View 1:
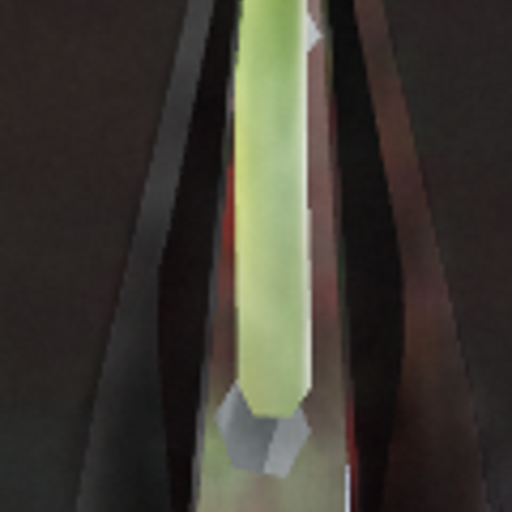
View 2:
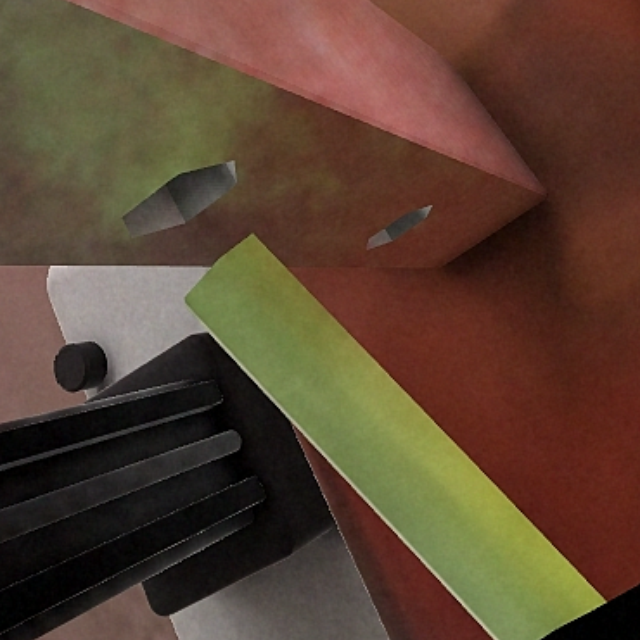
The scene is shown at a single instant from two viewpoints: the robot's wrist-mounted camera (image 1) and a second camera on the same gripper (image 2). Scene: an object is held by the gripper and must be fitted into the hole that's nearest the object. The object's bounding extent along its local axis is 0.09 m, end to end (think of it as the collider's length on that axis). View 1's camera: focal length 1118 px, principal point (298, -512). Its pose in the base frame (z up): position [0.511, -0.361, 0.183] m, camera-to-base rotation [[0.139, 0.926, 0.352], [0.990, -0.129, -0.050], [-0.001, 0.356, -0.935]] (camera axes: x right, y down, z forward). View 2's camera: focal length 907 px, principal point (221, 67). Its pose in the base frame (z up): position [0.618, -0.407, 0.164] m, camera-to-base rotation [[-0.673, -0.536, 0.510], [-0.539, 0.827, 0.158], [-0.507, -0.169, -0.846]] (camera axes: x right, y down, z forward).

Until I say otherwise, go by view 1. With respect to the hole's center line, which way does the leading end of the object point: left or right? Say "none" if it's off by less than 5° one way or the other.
Right

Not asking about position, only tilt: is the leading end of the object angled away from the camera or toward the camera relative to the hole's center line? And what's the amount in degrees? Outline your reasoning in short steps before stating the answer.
Leading end at (274, 386)
30 mm back along its center line: (278, 140)
If it were straight, that would be at (329, 195)
The difference has a component of 39.1 px away from the camera
At about 8.67 px/mm, that's 39.1 / 8.67 = 4.5 mm
Its rear end leans asin(4.5 / 30) = 9° that way, so its leading end points toward the camera
So: Toward, 9°
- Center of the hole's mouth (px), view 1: (262, 423)
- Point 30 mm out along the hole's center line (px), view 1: (315, 238)
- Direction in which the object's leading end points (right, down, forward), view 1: [-0.02, 0.99, 0.16]
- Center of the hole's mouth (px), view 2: (182, 200)
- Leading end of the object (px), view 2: (217, 269)
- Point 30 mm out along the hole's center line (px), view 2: (389, 593)
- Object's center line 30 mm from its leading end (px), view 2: (523, 608)
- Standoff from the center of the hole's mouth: 6.1 mm
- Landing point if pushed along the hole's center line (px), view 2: (181, 201)
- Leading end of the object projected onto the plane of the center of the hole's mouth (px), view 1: (264, 421)
